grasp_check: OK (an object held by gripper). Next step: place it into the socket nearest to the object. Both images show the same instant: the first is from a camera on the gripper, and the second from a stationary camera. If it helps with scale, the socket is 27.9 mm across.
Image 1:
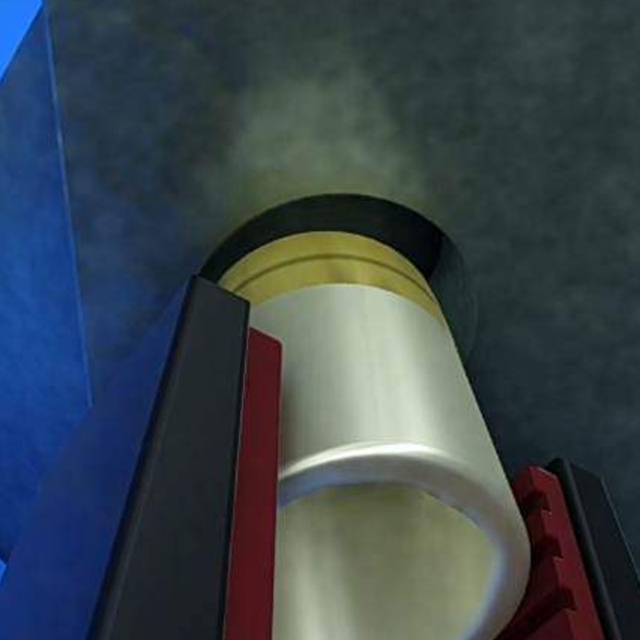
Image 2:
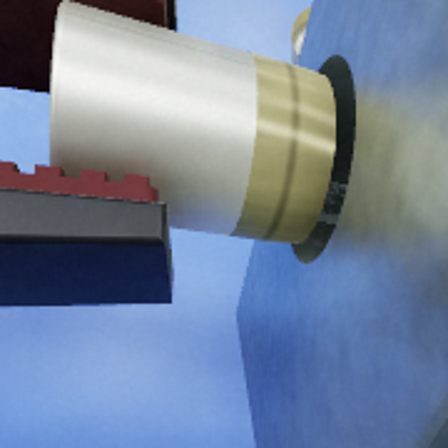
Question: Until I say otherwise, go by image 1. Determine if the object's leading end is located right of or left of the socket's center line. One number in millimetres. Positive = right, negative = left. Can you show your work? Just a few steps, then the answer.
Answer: Leading end at (319, 340), socket at (334, 326)
Gap along the axis ≈ 1.1 mm
Pushed straight in, it lands at (318, 333)
Its miss has a component of 16.4 px left
Scale that way ≈ 10.53 px/mm
Offset = 16.4 / 10.53 = 1.6 mm
=> -1.6
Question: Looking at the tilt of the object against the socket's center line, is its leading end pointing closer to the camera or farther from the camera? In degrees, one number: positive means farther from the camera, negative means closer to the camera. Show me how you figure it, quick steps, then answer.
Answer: If it were straight, the object would be seen about 34° from end-on
It's seen about 34° from end-on
Its tail end leans 34 - 34 = 0°
=> 0
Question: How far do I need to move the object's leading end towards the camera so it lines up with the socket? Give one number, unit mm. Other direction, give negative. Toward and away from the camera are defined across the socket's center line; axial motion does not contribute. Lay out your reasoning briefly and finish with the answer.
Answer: Image 1: leading end at (319, 340), socket at (334, 326)
Image 2: leading end at (305, 161), socket at (316, 163)
Let g be the gap along the axis, d the offset away from image 1's camera, and s the offset to the right in image 1
s ≈ -1.6 mm
In image 1 it looks 1.0 mm out along the axis: 0.54 g + 0.84 d + 0.01 s = 1.0
In image 2 it looks 1.5 mm out along the axis: 0.96 g + 0.09 d - 0.28 s = 1.5
Solving: g = 1.0 mm, d = 0.5 mm
=> 0.5
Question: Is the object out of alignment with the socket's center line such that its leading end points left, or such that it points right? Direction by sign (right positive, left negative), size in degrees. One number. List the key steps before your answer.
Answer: Leading end at (319, 340)
30 mm back along its center line: (361, 591)
If it were straight, that would be at (353, 593)
The difference has a component of 8.5 px right
At about 15.21 px/mm, that's 8.5 / 15.21 = 0.6 mm
Its tail end leans asin(0.6 / 30) = 1° that way, so its leading end points left
=> -1
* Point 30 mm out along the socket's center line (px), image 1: (373, 570)
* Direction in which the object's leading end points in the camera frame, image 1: [-0.15, -0.39, 0.91]
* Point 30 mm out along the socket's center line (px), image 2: (69, 111)
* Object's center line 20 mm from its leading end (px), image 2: (152, 130)
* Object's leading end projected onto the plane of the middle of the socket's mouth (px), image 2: (312, 163)
